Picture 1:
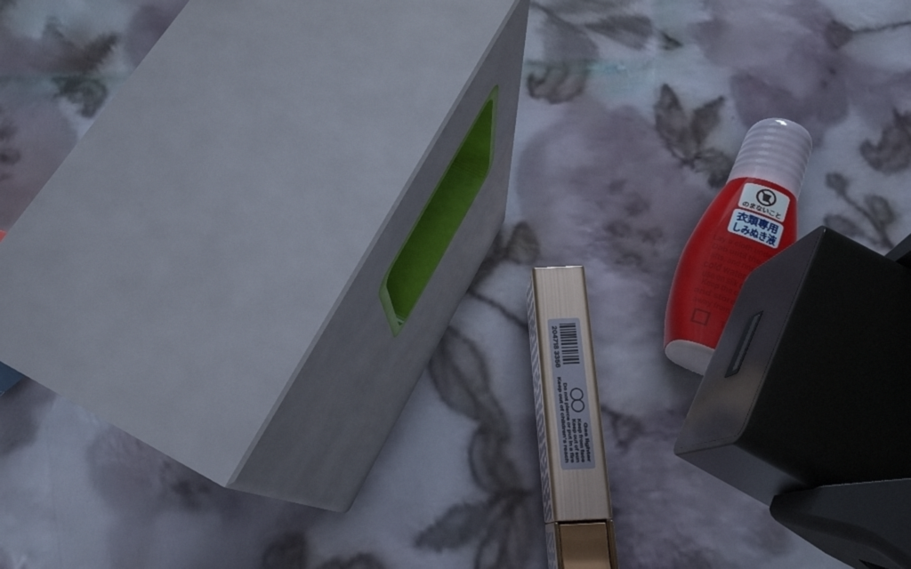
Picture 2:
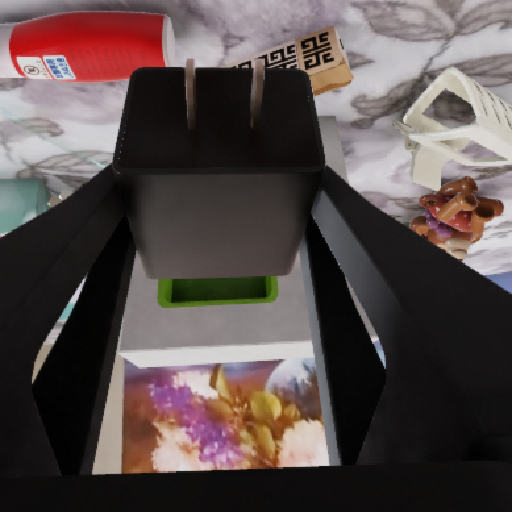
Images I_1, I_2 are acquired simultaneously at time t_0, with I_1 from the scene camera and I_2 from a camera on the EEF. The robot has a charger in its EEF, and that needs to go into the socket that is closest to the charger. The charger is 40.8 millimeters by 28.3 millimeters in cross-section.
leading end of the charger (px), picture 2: [219, 227]
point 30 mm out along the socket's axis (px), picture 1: [583, 281]
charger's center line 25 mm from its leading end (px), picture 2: [220, 182]
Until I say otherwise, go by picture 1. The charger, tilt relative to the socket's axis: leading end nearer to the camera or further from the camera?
nearer
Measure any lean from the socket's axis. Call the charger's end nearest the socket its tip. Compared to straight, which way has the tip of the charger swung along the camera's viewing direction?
Toward the camera
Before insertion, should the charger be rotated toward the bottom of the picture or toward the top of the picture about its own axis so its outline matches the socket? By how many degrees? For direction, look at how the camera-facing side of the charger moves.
1° down
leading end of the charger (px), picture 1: [742, 343]
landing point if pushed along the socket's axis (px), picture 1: [439, 205]
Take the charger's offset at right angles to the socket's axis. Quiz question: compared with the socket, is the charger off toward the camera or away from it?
Toward it
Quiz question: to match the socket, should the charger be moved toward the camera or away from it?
Away from it
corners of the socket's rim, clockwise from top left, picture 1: [493, 92], [488, 169], [400, 329], [384, 280]
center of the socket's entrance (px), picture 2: [218, 260]
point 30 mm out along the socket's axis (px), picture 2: [216, 234]
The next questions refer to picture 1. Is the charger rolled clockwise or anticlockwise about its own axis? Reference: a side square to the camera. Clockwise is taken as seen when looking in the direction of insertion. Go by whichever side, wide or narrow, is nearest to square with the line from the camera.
clockwise
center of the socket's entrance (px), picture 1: [444, 217]
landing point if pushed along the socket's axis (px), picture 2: [221, 280]
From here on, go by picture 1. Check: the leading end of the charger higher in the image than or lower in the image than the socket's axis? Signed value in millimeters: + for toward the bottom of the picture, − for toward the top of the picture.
-2
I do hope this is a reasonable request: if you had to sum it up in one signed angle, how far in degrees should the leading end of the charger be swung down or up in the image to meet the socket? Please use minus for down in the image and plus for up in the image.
-4°
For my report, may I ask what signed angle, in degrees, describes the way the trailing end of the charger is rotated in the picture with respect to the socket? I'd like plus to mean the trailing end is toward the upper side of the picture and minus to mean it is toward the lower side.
-4°
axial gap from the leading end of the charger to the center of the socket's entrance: 59 mm
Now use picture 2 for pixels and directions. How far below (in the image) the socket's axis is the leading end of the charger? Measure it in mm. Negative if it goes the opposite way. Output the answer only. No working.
8
